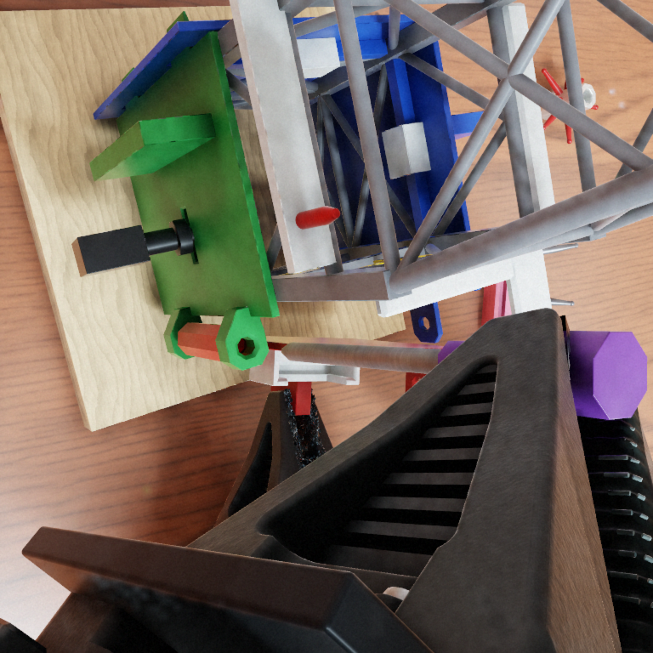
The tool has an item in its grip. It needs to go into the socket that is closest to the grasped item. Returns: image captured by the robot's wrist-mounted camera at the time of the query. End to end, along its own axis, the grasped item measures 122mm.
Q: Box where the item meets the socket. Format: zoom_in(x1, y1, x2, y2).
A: zoom_in(180, 290, 330, 440)
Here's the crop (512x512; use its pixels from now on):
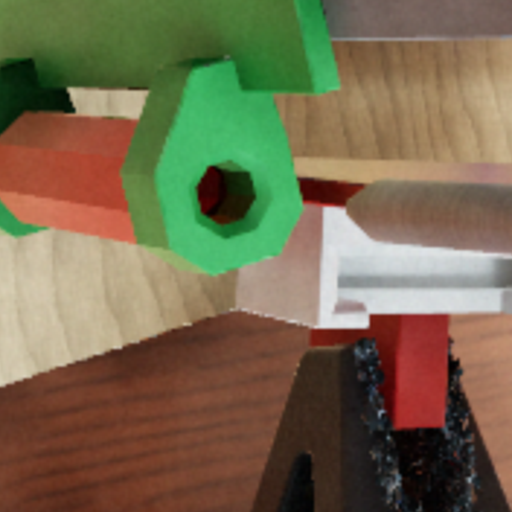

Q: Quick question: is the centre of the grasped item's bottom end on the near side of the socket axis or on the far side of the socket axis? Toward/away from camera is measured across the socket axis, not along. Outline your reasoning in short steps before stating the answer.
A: Leading end at (354,208), socket at (230,193)
Gap along the axis ≈ 31.6 mm
Pushed straight in, it lands at (217,191)
Its miss has a component of 13.6 px to the near side
Scale that way ≈ 8.63 px/mm
Offset = 13.6 / 8.63 = 1.6 mm
Answer: near side

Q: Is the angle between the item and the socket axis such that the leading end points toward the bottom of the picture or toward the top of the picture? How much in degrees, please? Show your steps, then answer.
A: Leading end at (354,208)
20 mm back along its center line: (463,216)
If it were straight, that would be at (460,221)
The difference has a component of 5.5 px toward the top of the picture
At about 11.49 px/mm, that's 5.5 / 11.49 = 0.5 mm
Its rear end leans asin(0.5 / 20) = 1° that way, so its leading end points toward the bottom of the picture
Answer: 1° down

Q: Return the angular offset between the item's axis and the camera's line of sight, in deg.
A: 28

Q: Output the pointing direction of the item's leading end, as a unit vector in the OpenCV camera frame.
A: [-0.53, 0.00, 0.85]

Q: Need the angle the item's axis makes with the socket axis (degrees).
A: 2
